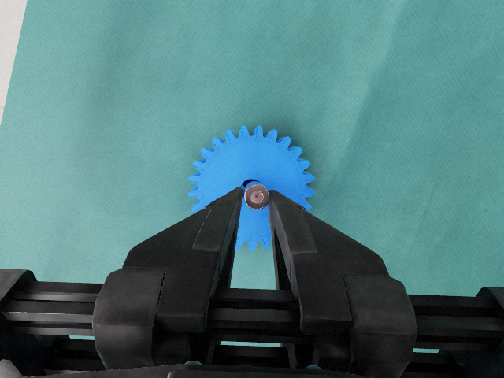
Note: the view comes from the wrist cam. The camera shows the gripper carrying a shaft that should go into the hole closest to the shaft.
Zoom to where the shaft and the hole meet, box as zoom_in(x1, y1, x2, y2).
zoom_in(220, 150, 320, 250)
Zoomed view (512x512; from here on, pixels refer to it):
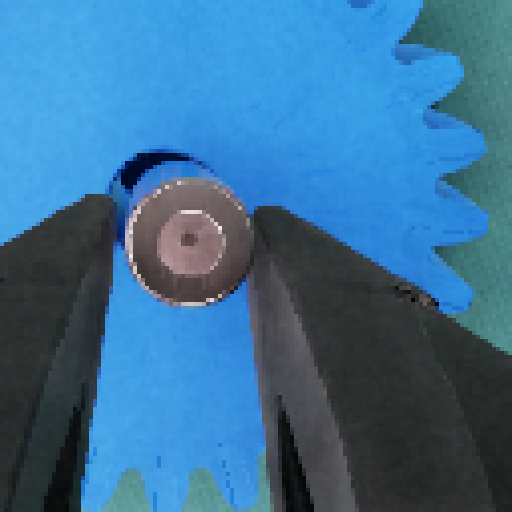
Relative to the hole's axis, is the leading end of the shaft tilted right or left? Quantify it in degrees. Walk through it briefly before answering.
Leading end at [178, 210]
50 mm back along its center line: [190, 243]
If it were straight, that would be at [189, 293]
The difference has a component of 1.2 px right
At about 11.05 px/mm, that's 1.2 / 11.05 = 0.1 mm
Its back end leans asin(0.1 / 50) = 0° that way
Final answer: 0 deg
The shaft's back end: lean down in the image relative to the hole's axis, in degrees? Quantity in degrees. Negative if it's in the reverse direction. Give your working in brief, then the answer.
Leading end at [178, 210]
50 mm back along its center line: [190, 243]
If it were straight, that would be at [189, 293]
The difference has a component of 49.8 px up in the image
At about 10.87 px/mm, that's 49.8 / 10.87 = 4.6 mm
Its back end leans asin(4.6 / 50) = 5° that way, so its leading end points down in the image
Final answer: -5
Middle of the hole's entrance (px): [164, 206]
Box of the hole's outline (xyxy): [109, 152, 218, 260]
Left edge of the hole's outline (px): [109, 206]
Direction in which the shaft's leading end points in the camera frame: [-0.01, -0.05, 1.00]
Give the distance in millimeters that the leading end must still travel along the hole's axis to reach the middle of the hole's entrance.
Can't tell exactly when looking along the axis: probably 0 to 7 mm. A look from the side would settle it.
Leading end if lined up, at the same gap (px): [164, 211]
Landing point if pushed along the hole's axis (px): [177, 205]
